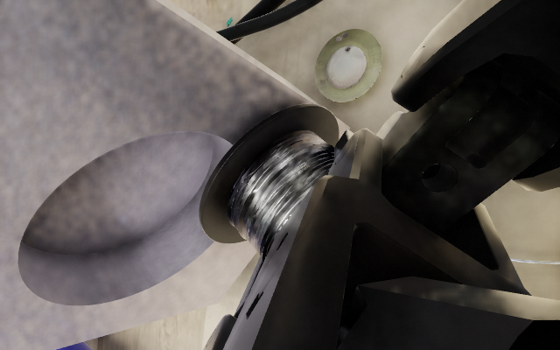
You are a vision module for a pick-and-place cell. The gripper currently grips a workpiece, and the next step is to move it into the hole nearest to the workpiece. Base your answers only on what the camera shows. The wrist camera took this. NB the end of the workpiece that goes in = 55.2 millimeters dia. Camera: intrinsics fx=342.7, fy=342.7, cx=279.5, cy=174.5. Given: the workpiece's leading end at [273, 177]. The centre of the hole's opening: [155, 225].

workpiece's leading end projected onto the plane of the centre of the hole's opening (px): [271, 175]
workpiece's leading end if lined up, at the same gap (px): [157, 228]

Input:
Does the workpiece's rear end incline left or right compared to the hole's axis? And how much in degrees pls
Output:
0 deg
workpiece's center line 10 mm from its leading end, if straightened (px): [293, 197]
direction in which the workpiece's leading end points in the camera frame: [-0.62, -0.61, 0.48]

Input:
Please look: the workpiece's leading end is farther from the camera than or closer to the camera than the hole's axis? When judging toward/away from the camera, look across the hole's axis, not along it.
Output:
farther
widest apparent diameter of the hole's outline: 251 px
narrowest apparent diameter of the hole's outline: 139 px

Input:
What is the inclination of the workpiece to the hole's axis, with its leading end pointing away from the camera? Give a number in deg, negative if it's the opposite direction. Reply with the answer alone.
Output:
0
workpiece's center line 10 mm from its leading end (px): [293, 197]
